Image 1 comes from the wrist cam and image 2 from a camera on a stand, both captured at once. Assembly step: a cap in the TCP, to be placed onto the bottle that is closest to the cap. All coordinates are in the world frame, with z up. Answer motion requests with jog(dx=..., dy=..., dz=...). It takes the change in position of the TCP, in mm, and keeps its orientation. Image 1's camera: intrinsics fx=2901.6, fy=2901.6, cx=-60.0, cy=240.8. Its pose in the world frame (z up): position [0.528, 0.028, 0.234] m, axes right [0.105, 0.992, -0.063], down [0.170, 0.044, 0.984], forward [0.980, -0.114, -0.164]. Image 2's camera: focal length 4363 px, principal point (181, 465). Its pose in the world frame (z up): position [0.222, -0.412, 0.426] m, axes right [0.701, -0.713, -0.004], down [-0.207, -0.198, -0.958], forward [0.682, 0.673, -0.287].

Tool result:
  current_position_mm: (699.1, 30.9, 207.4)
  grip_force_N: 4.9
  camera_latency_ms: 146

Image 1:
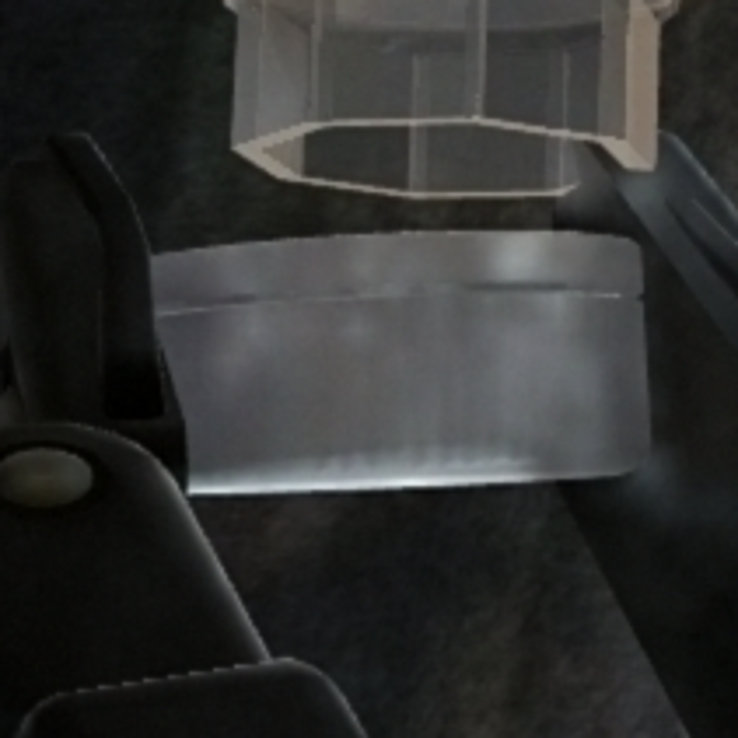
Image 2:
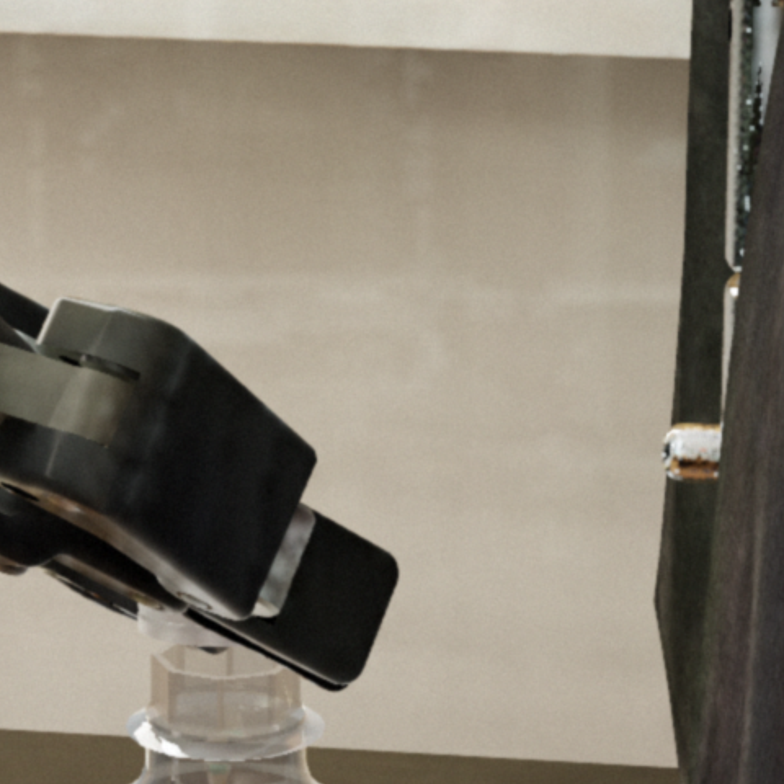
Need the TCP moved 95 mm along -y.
jog(dx=0.0, dy=-95.0, dz=0.0)
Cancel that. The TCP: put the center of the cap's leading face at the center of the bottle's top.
jog(dx=3.0, dy=4.0, dz=-6.2)
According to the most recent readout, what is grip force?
4.9 N
